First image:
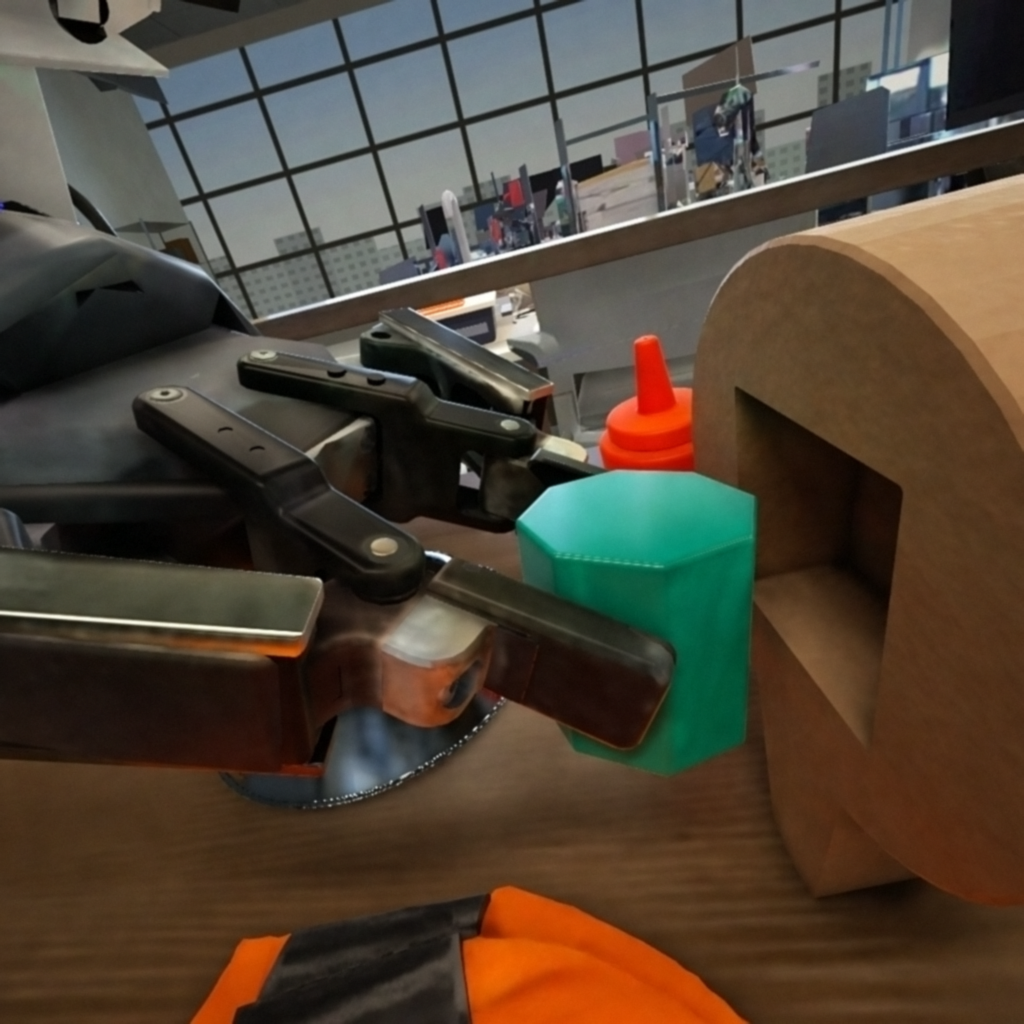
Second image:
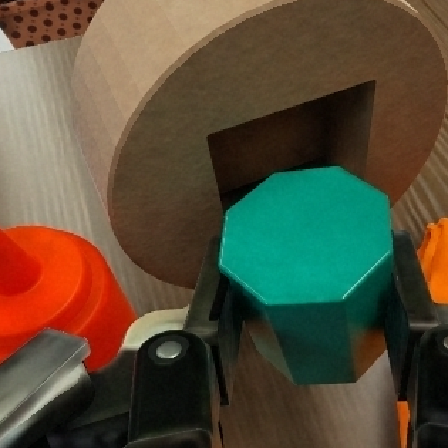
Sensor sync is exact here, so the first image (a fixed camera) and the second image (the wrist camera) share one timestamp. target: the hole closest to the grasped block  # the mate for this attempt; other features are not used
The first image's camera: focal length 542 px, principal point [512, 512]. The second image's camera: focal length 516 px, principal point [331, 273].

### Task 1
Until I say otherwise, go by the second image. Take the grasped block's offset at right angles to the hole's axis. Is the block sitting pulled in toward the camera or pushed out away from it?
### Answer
Pushed out away from the camera, 10.9 mm.
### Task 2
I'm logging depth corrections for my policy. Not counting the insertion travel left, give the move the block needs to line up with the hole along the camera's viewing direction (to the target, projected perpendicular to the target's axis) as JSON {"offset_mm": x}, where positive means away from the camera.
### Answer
{"offset_mm": -10.9}
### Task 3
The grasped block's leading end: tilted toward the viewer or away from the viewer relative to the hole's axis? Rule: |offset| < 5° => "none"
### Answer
away
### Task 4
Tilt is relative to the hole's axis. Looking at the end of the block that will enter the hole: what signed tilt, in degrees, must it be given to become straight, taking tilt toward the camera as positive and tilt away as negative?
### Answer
13°
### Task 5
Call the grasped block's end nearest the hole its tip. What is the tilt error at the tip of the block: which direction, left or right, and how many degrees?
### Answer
Right, 23°
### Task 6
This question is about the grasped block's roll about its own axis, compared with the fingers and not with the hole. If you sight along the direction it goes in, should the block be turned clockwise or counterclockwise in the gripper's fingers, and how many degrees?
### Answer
Clockwise, 7 degrees
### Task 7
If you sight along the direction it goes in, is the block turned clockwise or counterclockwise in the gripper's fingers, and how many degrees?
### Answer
Counterclockwise, 7 degrees
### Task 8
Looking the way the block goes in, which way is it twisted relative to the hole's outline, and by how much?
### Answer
Counterclockwise, 7°
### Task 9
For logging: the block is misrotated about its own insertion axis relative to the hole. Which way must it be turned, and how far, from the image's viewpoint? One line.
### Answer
clockwise 7 degrees
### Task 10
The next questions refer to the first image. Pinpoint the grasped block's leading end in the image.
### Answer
[751, 621]
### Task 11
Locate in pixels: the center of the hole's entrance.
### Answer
[796, 552]
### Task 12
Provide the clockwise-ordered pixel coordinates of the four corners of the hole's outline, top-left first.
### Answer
[734, 384], [903, 487], [870, 754], [742, 585]
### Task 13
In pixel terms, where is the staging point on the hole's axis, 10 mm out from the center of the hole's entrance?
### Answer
[733, 567]
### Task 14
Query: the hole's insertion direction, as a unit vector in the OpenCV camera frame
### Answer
[0.97, -0.24, -0.05]
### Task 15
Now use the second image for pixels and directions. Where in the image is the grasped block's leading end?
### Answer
[316, 223]
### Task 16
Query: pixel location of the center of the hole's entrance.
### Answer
[298, 175]
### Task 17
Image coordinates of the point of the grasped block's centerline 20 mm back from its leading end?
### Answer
[318, 284]
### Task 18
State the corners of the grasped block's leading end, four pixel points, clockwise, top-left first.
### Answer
[267, 172], [344, 163], [354, 264], [294, 269]
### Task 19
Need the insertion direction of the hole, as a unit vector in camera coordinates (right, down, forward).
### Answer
[-0.48, -0.75, 0.46]
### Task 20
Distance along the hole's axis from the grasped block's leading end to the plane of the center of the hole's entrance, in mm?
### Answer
8.0 mm
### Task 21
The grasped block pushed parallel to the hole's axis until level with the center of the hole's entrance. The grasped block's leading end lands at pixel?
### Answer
[302, 202]
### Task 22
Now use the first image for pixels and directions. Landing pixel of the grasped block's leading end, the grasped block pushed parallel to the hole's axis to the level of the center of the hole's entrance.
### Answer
[798, 611]
